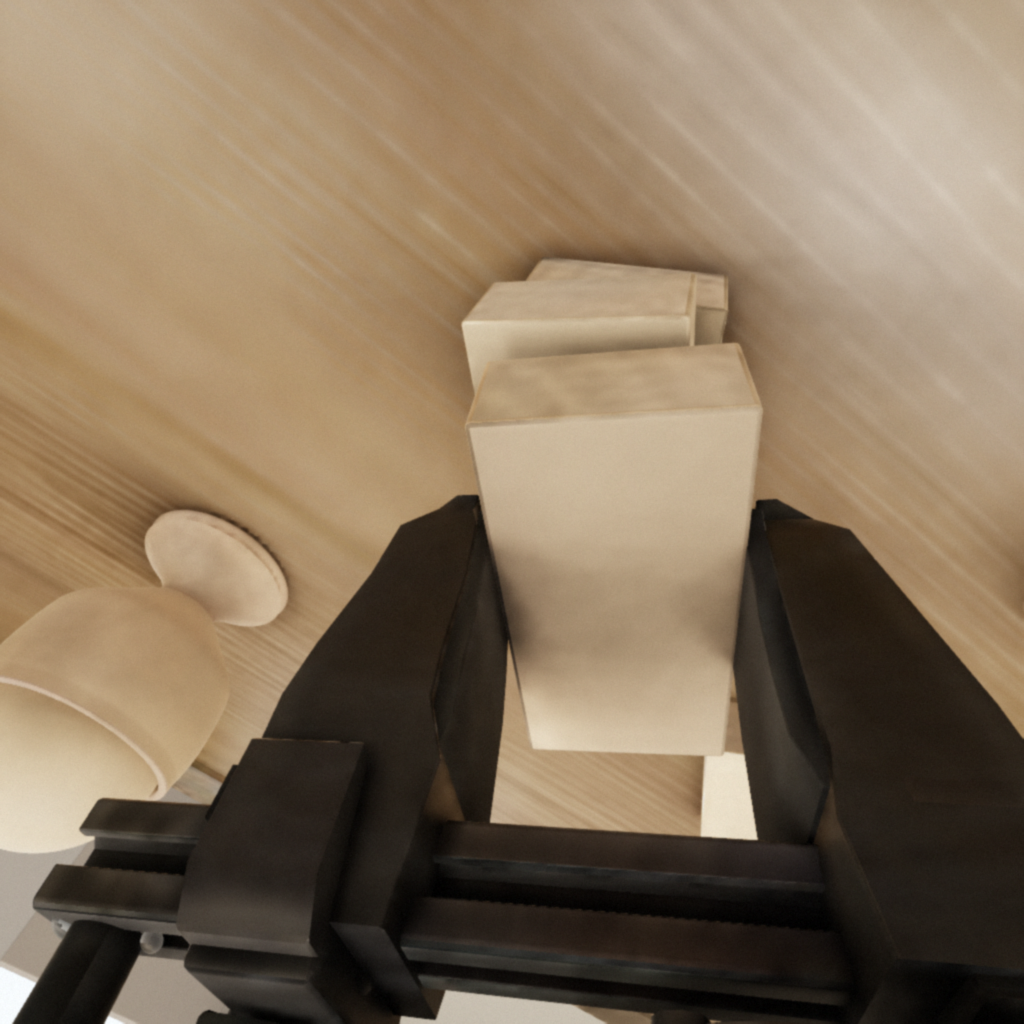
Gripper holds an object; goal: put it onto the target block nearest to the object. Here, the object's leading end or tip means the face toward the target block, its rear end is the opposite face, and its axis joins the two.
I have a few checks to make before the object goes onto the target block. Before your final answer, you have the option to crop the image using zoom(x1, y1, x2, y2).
zoom(360, 250, 970, 860)
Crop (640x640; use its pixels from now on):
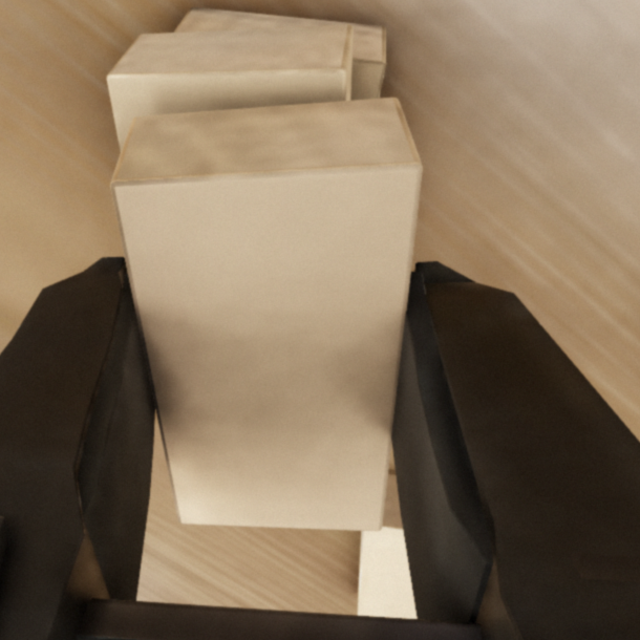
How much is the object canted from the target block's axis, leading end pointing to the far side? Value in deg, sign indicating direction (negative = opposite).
2
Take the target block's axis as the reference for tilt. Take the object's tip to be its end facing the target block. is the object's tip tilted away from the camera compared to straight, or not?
yes
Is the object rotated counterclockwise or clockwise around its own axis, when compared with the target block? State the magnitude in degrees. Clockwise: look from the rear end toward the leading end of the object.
0°
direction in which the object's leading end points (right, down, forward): [0.12, -0.61, 0.78]
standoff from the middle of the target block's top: 5.5 mm
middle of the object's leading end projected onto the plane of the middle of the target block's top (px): [275, 283]
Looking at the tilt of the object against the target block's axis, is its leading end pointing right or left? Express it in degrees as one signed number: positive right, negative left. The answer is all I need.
-8
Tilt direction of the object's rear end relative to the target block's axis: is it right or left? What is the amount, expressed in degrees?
8° right
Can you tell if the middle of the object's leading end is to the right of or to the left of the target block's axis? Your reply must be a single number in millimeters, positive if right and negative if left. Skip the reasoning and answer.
5.8
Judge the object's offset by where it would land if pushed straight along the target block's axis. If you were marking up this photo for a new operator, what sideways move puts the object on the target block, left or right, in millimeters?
Left, 5.8 mm
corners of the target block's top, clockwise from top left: [102, 73], [348, 66], [337, 421], [166, 401]
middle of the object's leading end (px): [270, 308]
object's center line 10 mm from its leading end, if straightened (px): [259, 360]
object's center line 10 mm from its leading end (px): [270, 360]
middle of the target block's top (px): [236, 272]
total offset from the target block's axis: 5.8 mm
